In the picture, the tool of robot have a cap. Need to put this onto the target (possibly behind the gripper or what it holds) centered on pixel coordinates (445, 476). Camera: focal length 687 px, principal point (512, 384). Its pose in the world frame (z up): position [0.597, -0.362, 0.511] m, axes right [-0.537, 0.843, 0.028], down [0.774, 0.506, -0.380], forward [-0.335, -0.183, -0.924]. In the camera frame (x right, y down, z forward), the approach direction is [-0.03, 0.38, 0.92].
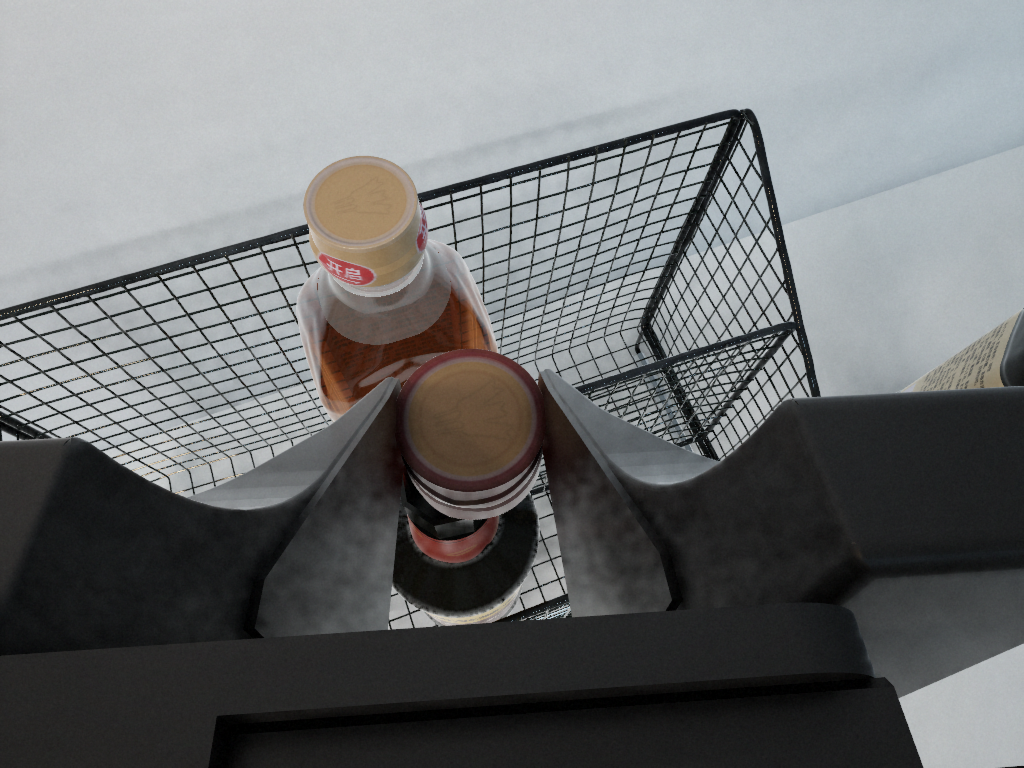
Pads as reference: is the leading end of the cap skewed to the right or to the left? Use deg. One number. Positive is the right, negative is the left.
1
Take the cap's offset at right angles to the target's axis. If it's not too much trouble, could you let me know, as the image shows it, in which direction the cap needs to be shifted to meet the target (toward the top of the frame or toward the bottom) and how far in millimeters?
Toward the top of the frame, 1.6 mm
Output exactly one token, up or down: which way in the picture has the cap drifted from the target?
down
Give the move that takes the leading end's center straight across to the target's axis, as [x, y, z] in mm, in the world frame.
[3.3, -8.1, 0.0]
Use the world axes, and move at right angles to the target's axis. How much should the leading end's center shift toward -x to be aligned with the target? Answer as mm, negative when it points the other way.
-3.3
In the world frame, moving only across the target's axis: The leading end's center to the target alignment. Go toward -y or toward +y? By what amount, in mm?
-y, 8.1 mm
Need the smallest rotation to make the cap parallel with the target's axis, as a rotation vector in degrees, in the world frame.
[-2, 1, 0]
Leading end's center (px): (474, 454)
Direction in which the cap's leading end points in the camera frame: [-0.01, 0.42, 0.91]
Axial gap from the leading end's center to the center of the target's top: 26.0 mm
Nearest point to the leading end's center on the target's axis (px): (438, 448)
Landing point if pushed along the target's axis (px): (476, 482)
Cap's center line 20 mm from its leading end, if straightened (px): (472, 427)
